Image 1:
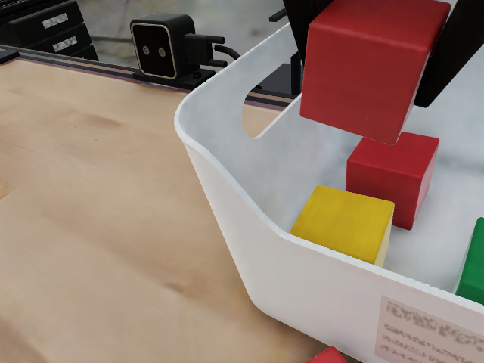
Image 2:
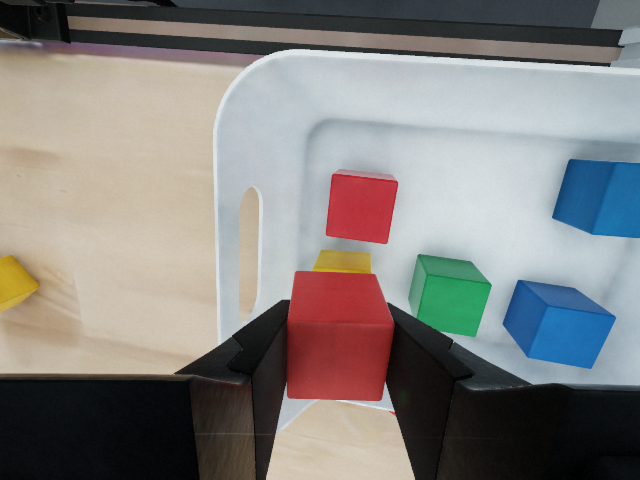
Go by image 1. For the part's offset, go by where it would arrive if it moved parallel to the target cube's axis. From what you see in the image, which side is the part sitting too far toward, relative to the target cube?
The right
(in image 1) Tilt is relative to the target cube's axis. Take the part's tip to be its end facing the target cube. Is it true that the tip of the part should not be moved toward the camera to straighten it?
No
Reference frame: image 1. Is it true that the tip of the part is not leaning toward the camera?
Yes
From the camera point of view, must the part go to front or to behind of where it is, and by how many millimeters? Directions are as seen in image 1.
To front, 15.2 mm
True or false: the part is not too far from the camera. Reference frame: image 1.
False
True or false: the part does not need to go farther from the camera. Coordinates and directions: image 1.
True
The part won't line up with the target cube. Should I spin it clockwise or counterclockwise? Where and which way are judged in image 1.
Spin it 2° counterclockwise.
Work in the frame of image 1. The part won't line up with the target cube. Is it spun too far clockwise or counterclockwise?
It's spun 2° too far clockwise.
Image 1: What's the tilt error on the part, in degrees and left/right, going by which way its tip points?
8° left
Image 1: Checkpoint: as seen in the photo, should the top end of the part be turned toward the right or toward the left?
left
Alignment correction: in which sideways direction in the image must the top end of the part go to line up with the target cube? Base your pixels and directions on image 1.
Left
